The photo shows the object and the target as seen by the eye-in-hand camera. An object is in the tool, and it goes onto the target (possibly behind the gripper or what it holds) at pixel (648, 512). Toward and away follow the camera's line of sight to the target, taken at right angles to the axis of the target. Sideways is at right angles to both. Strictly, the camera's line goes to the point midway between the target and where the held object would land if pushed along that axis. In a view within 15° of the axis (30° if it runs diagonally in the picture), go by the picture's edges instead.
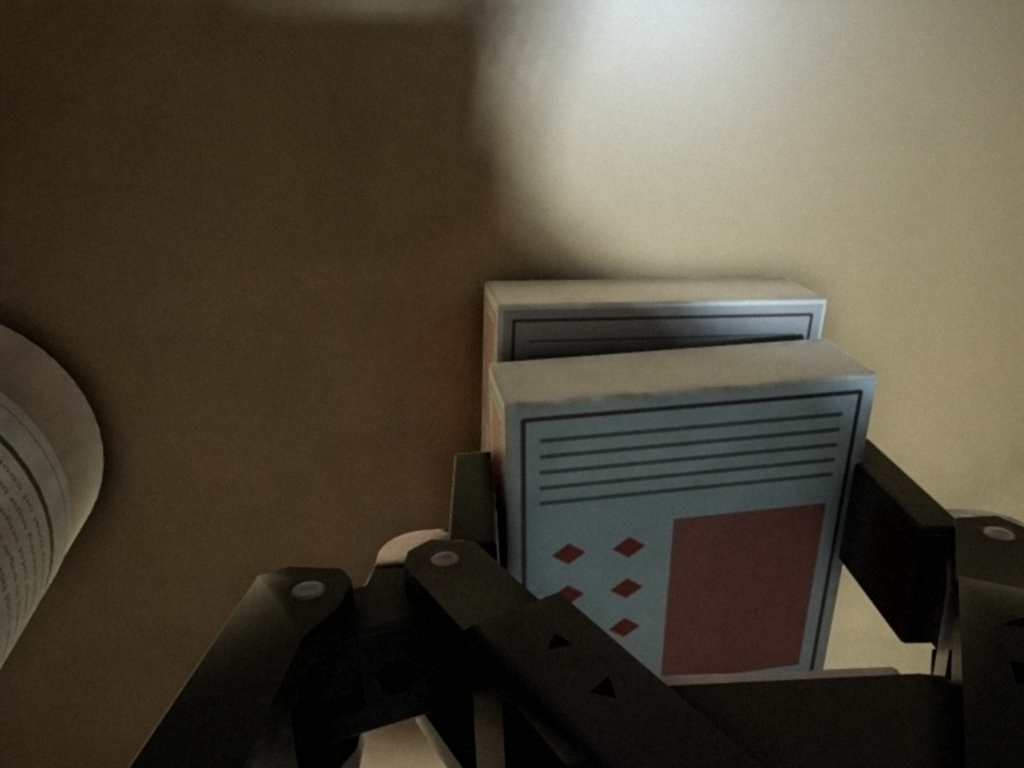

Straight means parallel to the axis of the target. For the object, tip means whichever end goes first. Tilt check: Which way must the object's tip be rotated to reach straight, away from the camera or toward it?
The tip must be rotated 2° away from the camera.
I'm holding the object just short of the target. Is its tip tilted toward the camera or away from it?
Toward the camera.
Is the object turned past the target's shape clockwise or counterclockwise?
counterclockwise
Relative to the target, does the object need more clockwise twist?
Yes.
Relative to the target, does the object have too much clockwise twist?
No.
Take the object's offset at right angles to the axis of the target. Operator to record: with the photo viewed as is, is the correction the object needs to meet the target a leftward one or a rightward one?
Rightward
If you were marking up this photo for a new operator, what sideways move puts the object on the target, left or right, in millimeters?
Right, 4 mm
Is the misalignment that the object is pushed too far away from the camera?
Yes
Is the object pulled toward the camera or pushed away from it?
pushed
